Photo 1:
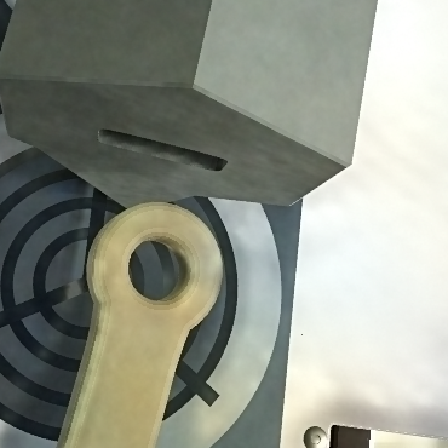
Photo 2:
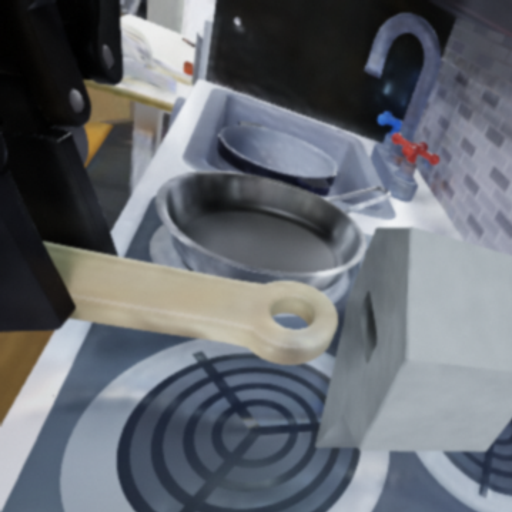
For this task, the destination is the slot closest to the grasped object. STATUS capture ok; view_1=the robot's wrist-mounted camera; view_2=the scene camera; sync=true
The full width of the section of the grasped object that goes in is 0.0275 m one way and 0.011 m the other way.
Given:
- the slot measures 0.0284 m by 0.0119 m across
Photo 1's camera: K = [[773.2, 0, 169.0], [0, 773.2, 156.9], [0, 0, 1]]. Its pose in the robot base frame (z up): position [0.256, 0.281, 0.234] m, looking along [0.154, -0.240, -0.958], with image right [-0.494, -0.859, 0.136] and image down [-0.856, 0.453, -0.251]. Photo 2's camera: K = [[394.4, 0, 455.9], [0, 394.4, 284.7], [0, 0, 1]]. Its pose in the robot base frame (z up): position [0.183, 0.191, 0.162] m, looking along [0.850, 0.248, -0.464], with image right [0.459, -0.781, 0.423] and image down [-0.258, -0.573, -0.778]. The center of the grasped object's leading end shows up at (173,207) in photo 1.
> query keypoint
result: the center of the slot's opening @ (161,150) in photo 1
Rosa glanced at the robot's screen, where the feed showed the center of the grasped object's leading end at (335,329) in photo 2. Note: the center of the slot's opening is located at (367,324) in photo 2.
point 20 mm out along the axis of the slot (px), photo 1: (140,239)
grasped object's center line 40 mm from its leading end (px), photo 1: (117,395)
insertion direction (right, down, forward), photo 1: [0.21, -0.94, 0.28]
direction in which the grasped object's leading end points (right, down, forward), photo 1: [0.28, -0.93, 0.26]
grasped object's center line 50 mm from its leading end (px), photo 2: (153,298)
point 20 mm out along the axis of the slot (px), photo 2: (309,315)
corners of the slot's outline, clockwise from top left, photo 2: (369,287), (378,341), (366,366), (359,311)
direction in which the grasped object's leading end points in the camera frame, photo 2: [0.89, 0.22, 0.40]
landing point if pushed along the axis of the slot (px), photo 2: (369,334)
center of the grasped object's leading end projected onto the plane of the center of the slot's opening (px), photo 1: (184,155)
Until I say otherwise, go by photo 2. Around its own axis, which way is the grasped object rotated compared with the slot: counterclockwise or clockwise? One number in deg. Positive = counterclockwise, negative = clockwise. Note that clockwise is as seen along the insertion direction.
-8.5
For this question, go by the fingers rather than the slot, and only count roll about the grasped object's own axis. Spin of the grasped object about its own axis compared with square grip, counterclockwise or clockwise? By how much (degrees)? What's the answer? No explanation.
clockwise, 6.4°
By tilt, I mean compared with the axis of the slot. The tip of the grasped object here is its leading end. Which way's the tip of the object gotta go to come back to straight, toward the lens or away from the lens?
Away
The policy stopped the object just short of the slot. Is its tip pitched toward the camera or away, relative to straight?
Its tip is pitched toward the camera.
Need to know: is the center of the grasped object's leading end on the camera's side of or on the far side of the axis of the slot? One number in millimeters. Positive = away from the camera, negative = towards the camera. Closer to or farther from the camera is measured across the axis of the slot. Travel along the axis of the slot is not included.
-4
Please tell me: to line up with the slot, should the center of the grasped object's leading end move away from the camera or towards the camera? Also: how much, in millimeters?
away, 4 mm
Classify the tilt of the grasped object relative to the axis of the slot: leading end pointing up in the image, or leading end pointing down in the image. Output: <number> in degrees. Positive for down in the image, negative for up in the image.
1.4
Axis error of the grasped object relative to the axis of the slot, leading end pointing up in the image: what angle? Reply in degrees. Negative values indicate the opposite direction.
-1.4
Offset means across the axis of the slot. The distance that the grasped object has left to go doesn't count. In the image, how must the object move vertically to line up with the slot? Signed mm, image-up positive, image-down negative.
+3 mm
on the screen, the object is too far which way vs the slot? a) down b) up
a
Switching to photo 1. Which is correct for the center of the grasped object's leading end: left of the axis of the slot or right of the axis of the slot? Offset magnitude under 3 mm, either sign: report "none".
right
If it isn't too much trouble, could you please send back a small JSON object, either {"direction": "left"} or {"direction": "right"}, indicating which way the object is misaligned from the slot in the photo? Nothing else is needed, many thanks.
{"direction": "right"}
